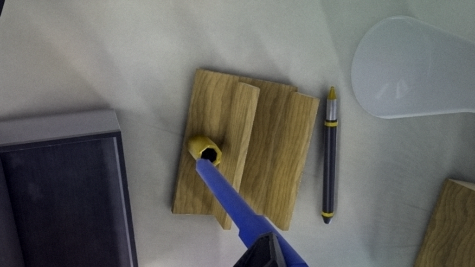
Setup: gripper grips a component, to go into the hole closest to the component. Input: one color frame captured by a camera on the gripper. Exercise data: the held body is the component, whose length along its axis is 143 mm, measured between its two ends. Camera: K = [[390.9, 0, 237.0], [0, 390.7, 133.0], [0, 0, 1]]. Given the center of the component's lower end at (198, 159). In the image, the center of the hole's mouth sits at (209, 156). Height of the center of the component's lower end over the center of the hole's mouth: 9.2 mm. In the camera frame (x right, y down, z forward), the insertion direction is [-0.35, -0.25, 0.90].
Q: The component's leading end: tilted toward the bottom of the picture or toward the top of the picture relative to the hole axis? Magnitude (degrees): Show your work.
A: Leading end at (198, 159)
50 mm back along its center line: (220, 187)
If it were straight, that would be at (222, 188)
The difference has a component of 0.8 px toward the top of the picture
At about 1.72 px/mm, that's 0.8 / 1.72 = 0.5 mm
Its rear end leans asin(0.5 / 50) = 1° that way, so its leading end points toward the bottom of the picture
=> down, 1°
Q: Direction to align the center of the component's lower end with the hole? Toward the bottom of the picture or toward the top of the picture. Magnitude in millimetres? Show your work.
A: Leading end at (198, 159), hole at (209, 156)
Gap along the axis ≈ 9.2 mm
Pushed straight in, it lands at (194, 155)
Its miss has a component of 2.7 px toward the top of the picture
Scale that way ≈ 1.39 px/mm
Offset = 2.7 / 1.39 = 1.9 mm
=> down, 1.9 mm
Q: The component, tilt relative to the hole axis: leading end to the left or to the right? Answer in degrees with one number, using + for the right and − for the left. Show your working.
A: Leading end at (198, 159)
50 mm back along its center line: (220, 187)
If it were straight, that would be at (222, 188)
The difference has a component of 1.5 px to the left
At about 1.78 px/mm, that's 1.5 / 1.78 = 0.8 mm
Its rear end leans asin(0.8 / 50) = 1° that way, so its leading end points to the right
=> 1
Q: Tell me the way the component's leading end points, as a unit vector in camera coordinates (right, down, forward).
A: [-0.33, -0.24, 0.91]
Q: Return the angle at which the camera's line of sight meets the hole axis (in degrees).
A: 25°
